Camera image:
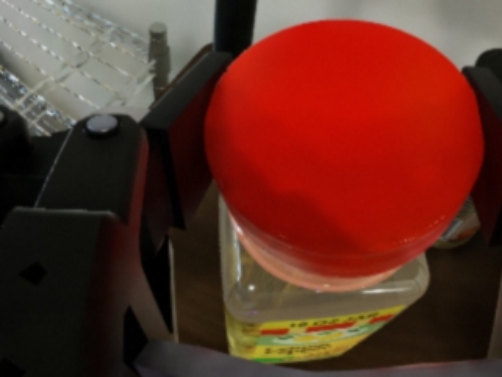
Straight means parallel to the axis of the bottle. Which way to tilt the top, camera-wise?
Away from the camera.
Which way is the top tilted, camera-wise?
Toward the camera.
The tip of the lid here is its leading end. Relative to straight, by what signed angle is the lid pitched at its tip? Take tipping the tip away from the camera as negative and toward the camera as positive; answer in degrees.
-11°
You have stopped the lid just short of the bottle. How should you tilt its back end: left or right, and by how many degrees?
Right, 8°
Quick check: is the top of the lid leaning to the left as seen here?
Yes.
